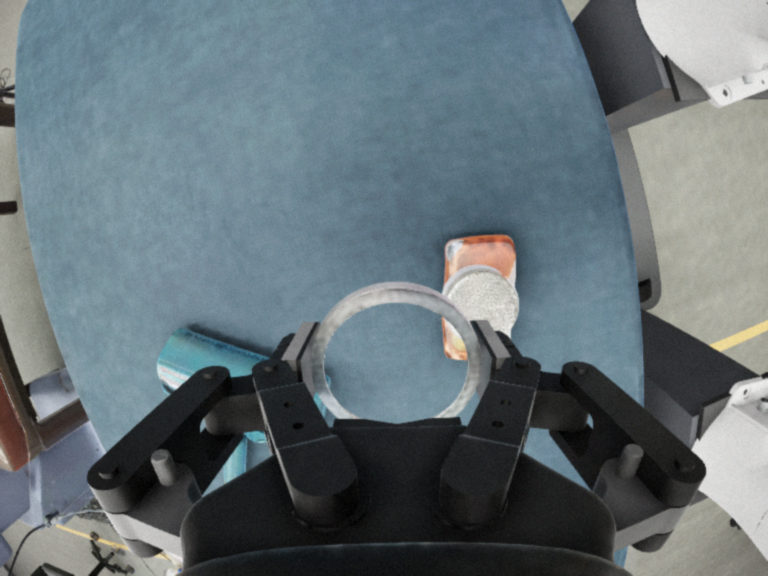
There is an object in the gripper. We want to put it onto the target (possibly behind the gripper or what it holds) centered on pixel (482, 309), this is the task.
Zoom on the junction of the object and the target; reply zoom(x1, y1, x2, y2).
zoom(190, 60, 590, 460)
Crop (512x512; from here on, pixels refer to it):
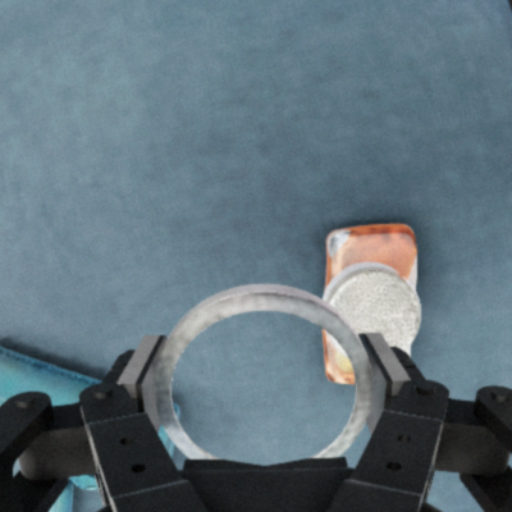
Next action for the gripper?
Swing the object's tail end 5 deg to the left and 5 deg toward the top of the picture, pivoting on its leading end. Move the object 5.2 cm to the right and 1.6 cm toward the bottom of the picture. Then push it straight on.
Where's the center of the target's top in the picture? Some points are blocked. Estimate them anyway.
(373, 319)
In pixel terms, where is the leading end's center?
(263, 385)
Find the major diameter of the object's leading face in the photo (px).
210 px
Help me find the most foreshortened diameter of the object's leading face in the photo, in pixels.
185 px
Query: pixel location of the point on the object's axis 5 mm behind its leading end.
(263, 393)
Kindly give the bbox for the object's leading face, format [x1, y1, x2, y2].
[158, 283, 367, 469]
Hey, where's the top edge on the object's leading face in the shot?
(264, 283)
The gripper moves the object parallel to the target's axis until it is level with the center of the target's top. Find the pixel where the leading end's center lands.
(283, 290)
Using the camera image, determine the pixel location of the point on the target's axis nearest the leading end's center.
(432, 434)
